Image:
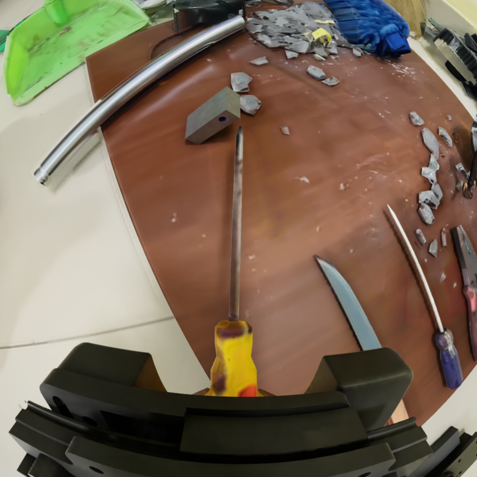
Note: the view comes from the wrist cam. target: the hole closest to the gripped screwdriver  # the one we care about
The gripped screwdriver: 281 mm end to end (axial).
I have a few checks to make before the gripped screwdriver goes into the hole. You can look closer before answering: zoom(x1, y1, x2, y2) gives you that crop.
zoom(180, 80, 280, 180)
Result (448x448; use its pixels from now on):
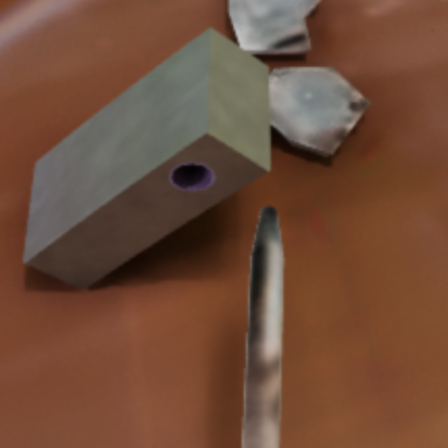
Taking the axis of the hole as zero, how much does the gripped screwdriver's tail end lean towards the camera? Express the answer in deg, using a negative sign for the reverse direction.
4
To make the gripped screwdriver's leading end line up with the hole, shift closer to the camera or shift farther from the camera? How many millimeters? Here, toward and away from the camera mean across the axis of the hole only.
2.4 mm farther
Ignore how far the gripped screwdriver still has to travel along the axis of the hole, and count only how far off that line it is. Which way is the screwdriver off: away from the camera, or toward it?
toward
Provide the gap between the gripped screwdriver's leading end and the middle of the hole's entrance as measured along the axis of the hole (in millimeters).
10.5
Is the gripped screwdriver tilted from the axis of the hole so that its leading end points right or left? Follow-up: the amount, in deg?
1 deg right
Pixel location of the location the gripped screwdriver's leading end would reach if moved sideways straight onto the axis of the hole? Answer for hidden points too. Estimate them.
[190, 218]
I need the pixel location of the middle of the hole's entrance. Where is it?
[192, 177]
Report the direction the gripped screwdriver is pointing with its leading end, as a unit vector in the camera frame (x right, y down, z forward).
[0.00, -0.96, 0.28]
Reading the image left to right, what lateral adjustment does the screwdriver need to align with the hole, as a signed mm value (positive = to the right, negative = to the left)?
-14.6 mm
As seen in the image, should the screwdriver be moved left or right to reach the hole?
Left
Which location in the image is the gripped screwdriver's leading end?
[268, 211]
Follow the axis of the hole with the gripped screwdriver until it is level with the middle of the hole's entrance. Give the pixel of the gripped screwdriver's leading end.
[268, 169]
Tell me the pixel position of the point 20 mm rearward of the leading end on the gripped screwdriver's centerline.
[268, 293]
